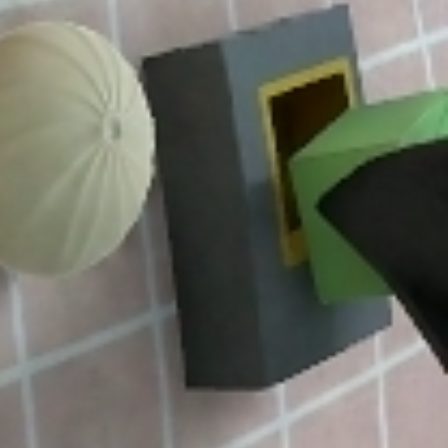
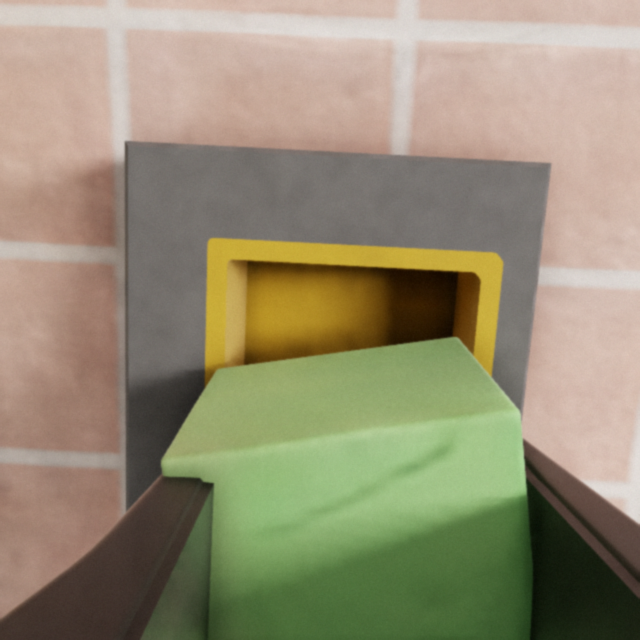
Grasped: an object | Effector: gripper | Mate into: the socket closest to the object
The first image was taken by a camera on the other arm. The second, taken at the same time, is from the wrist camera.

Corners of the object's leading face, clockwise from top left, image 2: (214, 367), (458, 334), (480, 560), (252, 589)
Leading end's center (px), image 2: (351, 467)
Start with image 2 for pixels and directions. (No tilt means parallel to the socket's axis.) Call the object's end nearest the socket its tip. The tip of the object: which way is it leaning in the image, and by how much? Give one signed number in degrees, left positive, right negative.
3°
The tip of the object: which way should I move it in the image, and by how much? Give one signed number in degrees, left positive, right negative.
-3°
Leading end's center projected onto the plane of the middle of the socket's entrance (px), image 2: (351, 460)
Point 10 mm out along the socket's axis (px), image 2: (345, 412)
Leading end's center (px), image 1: (335, 204)
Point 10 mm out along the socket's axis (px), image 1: (349, 155)
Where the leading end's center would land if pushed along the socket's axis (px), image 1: (328, 204)
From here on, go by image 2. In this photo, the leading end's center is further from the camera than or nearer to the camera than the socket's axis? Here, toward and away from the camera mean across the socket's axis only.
Further
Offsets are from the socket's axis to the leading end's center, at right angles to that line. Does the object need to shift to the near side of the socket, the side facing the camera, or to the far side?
near
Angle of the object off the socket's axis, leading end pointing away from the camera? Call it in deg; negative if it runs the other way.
0
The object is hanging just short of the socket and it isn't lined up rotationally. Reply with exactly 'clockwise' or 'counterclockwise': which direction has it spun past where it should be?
counterclockwise
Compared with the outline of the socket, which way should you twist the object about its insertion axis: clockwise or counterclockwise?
Twist it clockwise.
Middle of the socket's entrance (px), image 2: (346, 389)
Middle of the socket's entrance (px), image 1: (318, 160)
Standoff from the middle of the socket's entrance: 2.3 mm
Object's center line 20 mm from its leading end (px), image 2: (361, 536)
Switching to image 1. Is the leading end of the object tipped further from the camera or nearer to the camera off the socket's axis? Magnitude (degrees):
Nearer, 3 degrees
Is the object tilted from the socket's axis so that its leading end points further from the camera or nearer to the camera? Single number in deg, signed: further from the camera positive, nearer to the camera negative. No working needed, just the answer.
-3
